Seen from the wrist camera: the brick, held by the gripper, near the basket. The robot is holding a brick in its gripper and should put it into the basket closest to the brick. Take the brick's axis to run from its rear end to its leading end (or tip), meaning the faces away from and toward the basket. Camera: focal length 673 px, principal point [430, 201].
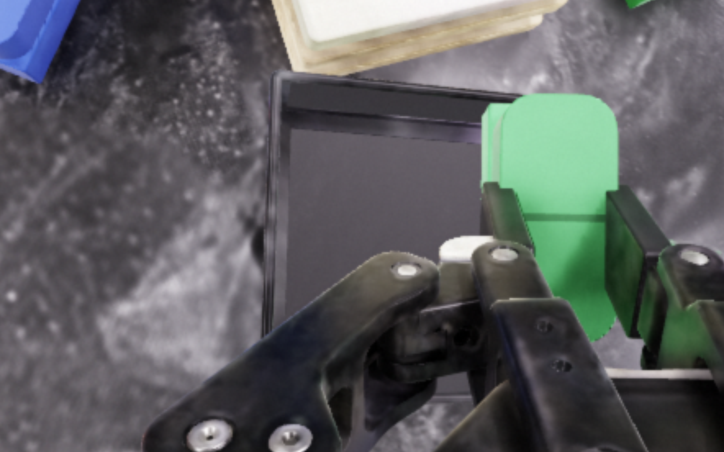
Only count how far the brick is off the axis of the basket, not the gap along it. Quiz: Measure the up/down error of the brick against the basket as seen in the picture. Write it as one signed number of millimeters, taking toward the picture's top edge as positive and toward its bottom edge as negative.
+5.8 mm

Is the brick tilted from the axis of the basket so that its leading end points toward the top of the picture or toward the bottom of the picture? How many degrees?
0 degrees

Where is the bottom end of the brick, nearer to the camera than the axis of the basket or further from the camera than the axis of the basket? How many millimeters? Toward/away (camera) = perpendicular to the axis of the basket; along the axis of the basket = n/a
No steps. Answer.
further, 20.7 mm

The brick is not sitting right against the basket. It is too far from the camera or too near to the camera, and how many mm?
Too far from the camera, by 20.7 mm.

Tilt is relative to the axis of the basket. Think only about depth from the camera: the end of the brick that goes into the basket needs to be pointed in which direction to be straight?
Toward the camera

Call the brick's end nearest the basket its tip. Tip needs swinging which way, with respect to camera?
Toward the camera.
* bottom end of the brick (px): [532, 220]
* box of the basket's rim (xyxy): [266, 78, 575, 403]
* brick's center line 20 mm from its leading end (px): [545, 219]
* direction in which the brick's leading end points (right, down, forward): [-0.02, 0.05, 1.00]
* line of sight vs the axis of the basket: 15 degrees
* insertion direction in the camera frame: [-0.26, 0.06, 0.96]
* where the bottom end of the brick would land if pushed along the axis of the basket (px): [489, 224]
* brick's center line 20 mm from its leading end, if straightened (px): [563, 218]
